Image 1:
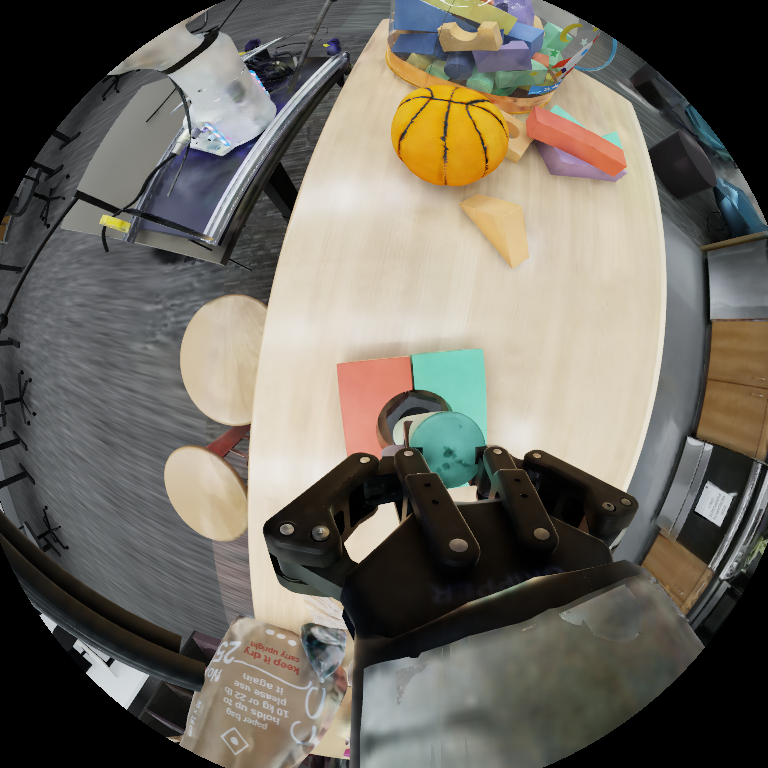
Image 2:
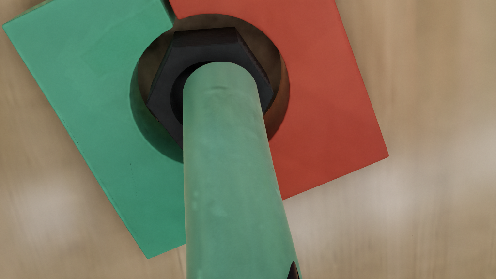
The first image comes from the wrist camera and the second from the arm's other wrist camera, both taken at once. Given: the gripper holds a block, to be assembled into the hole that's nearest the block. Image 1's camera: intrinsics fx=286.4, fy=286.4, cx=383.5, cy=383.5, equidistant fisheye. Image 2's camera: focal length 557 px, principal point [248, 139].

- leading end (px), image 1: [411, 434]
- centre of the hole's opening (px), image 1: [417, 426]
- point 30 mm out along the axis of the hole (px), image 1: [420, 434]
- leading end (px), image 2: [220, 93]
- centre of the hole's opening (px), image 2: [210, 99]
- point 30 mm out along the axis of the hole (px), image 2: [211, 121]
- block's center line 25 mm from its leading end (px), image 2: [223, 122]
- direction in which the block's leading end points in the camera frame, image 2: [-0.10, -0.61, 0.79]
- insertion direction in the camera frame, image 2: [-0.07, -0.40, 0.91]
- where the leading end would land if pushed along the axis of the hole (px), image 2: [219, 86]
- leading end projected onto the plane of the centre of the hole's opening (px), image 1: [410, 431]

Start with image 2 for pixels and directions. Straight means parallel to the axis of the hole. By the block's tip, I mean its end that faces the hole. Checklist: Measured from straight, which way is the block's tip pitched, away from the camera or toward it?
The tip is pitched 13.9° toward the camera.

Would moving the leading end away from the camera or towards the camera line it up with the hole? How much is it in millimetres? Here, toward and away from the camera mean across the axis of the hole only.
6.9 mm away

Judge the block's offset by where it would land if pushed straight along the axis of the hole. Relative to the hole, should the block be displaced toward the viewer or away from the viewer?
Away from the viewer

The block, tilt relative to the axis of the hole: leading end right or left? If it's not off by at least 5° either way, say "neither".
neither

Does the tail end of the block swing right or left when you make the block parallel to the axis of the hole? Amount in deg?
1.5° left

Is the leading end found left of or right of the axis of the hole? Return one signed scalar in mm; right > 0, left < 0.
5.2

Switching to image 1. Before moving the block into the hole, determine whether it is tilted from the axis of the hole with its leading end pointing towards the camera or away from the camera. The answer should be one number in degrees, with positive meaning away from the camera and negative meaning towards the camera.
12.4

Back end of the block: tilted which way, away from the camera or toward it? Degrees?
Toward the camera, 12.4°
